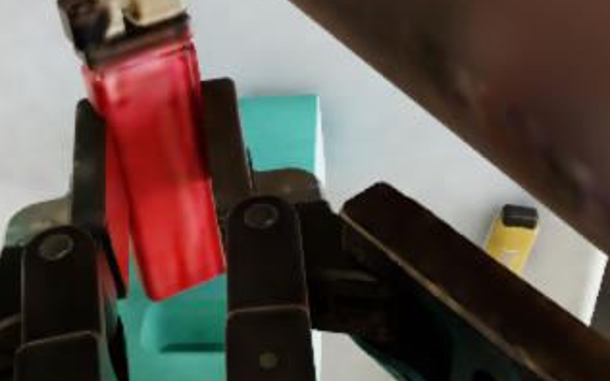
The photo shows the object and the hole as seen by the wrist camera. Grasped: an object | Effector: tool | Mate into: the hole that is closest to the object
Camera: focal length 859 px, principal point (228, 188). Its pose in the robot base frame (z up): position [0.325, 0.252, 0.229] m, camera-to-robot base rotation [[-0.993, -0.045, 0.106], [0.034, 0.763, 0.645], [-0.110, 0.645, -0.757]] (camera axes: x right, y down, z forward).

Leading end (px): (186, 280)
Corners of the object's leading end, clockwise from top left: (139, 287), (218, 252), (234, 273), (152, 309)
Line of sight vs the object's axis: 49°
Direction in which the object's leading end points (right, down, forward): [0.16, 0.80, 0.58]
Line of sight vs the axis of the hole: 42°
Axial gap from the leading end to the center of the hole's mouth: 0.0115 m
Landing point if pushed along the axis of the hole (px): (194, 313)
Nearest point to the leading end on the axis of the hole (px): (190, 292)
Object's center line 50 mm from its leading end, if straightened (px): (143, 103)
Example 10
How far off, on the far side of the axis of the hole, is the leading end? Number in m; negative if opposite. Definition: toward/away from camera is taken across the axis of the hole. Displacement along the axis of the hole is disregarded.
0.0041
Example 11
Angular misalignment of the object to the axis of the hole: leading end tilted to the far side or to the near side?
Near side
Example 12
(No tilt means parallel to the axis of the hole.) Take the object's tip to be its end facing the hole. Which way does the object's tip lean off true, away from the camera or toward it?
Toward
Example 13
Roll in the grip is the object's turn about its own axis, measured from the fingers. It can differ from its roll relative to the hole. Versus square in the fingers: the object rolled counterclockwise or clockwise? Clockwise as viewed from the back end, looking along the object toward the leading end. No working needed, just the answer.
Counterclockwise
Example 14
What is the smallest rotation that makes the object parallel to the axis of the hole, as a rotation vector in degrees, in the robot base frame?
[-4, 0, -2]
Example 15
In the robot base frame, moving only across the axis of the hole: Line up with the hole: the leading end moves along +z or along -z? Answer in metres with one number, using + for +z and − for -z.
0.0038
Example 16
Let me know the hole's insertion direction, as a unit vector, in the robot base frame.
[-0.10, 0.99, 0.00]
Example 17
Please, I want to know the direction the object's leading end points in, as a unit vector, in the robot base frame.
[-0.13, 0.99, 0.06]
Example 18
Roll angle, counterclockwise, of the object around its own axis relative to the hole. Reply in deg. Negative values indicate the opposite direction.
32
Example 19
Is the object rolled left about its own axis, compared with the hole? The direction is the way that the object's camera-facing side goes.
No
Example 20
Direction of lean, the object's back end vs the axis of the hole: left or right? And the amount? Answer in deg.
0°
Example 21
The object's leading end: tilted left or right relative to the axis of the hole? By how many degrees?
0°
